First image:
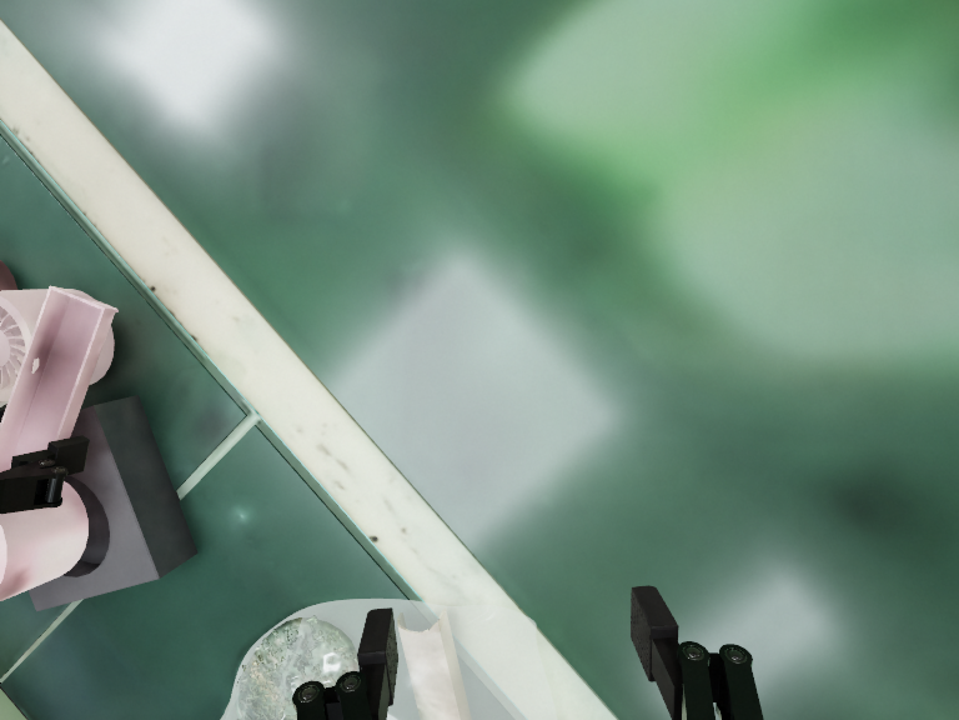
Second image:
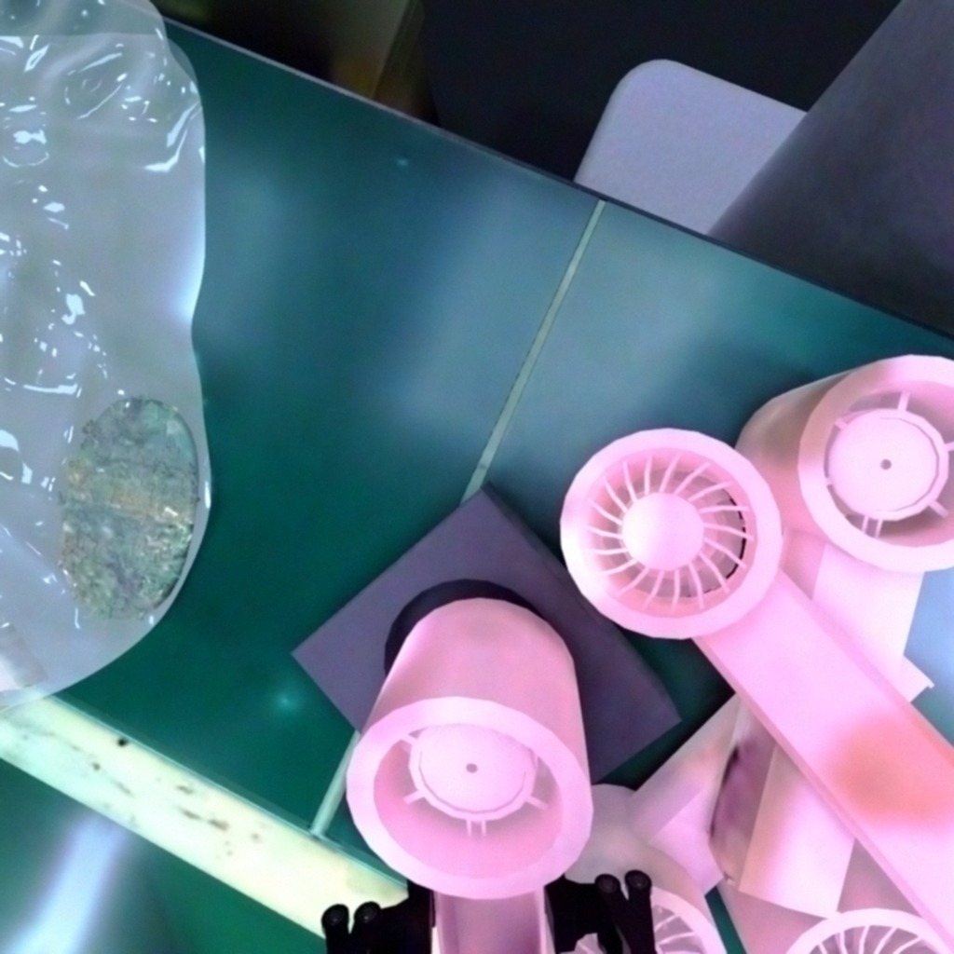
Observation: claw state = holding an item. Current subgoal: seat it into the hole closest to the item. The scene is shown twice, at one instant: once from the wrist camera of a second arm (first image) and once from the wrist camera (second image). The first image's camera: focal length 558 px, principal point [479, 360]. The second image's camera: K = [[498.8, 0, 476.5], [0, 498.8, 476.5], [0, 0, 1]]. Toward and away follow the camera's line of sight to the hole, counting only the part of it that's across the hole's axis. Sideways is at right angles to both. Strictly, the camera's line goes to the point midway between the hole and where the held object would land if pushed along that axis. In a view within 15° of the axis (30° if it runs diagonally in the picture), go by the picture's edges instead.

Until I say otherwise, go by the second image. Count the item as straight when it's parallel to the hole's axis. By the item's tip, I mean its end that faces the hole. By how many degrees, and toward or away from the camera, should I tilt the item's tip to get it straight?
10 degrees, away from the camera.

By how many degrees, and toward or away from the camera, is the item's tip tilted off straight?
10 degrees, toward the camera.

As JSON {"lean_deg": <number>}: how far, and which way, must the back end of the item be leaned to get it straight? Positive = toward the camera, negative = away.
{"lean_deg": 10}

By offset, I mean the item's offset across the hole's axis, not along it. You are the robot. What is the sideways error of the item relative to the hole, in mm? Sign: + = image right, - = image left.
+6.0 mm

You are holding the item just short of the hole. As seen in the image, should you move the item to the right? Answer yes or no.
No

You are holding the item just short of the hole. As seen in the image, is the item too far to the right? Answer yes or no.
Yes
